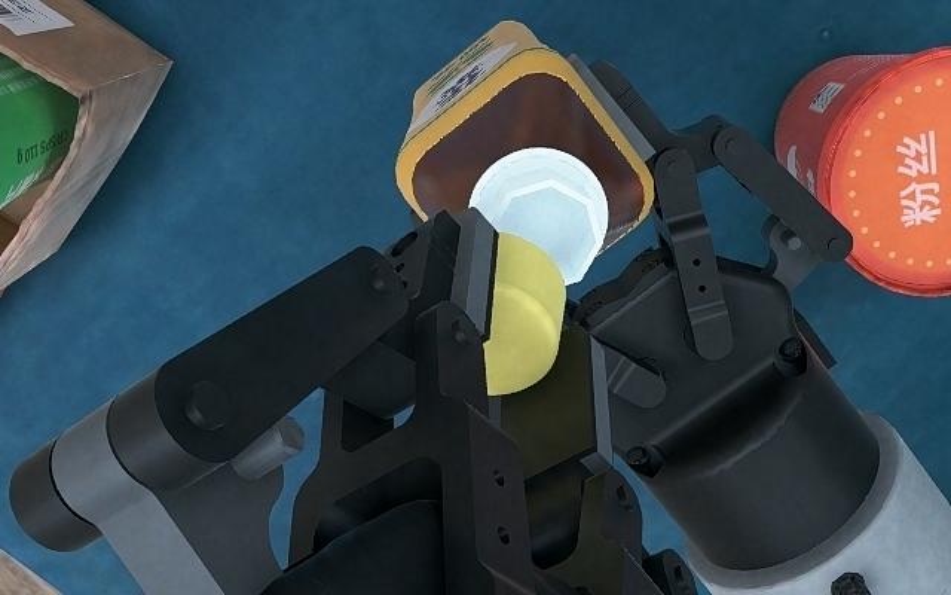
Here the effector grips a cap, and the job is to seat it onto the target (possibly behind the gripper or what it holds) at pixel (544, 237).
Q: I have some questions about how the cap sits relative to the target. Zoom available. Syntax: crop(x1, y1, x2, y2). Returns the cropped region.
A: crop(300, 110, 650, 460)
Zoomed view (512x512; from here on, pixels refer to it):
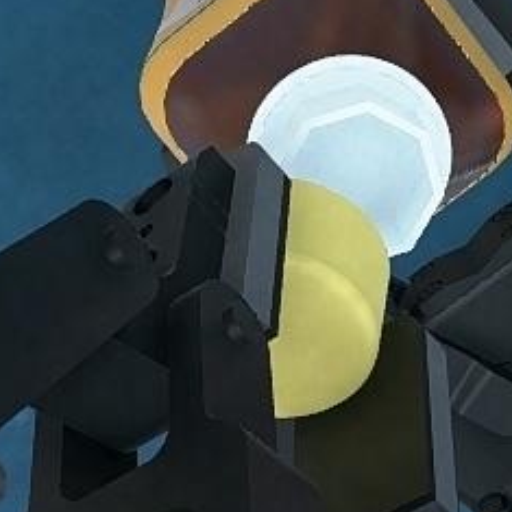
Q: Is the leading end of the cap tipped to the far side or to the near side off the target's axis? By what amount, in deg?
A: near side, 18°
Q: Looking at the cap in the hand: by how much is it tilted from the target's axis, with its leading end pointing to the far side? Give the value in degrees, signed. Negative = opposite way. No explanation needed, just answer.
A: -18
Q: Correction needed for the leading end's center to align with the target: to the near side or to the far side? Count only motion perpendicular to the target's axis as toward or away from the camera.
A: near side
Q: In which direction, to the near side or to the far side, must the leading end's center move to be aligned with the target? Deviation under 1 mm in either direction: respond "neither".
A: near side
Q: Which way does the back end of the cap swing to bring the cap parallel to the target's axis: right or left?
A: right
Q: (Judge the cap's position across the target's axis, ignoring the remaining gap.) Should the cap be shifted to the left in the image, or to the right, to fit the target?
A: It should be shifted to the right.
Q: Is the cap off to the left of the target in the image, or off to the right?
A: It's off to the left.
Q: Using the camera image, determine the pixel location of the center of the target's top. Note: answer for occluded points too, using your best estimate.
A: [358, 186]
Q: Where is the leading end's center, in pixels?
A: [283, 263]
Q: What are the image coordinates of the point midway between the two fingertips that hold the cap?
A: [292, 303]
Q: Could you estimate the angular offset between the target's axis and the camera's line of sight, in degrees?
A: 16°
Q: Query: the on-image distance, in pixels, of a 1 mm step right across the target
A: 6.8
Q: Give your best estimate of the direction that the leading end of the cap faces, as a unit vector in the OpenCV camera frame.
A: [0.15, -0.62, 0.77]
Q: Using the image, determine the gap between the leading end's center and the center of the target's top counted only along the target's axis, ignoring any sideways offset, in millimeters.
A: 6 mm
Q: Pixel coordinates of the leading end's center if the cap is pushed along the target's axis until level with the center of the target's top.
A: [281, 250]
